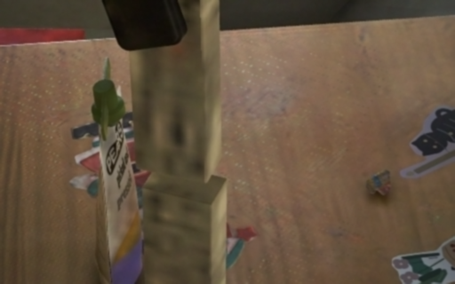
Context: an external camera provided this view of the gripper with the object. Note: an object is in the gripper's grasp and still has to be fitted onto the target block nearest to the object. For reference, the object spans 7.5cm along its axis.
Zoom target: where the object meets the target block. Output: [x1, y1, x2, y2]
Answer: [70, 20, 290, 240]
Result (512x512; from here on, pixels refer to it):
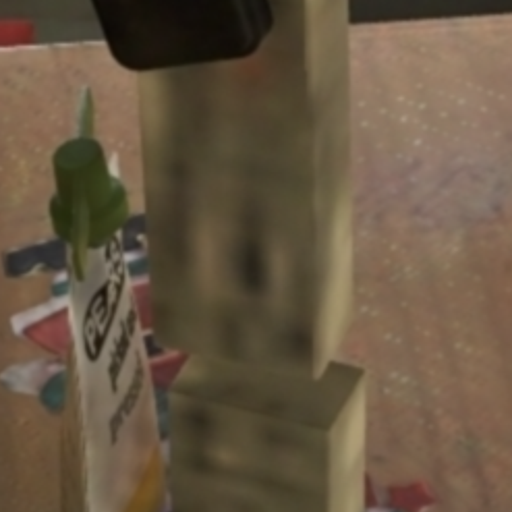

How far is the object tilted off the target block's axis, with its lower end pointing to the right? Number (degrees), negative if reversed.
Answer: 1

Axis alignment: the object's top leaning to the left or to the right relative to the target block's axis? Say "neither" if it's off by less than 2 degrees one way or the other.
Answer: neither

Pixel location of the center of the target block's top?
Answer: [266, 378]

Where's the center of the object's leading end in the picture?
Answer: [254, 333]

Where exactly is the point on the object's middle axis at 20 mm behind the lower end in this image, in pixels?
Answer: [248, 219]

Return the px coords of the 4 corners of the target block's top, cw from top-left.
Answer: [206, 327], [368, 366], [329, 431], [164, 390]

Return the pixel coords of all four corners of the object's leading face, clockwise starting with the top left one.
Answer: [191, 285], [355, 318], [318, 383], [151, 347]

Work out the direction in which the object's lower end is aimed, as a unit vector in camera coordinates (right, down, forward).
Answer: [0.02, 0.79, 0.61]

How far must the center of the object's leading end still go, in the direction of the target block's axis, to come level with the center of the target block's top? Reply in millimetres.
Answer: 8.0 mm

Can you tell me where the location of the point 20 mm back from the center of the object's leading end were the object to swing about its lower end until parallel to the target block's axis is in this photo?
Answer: [251, 220]

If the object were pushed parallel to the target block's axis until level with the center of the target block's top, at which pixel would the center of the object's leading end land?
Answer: [255, 377]
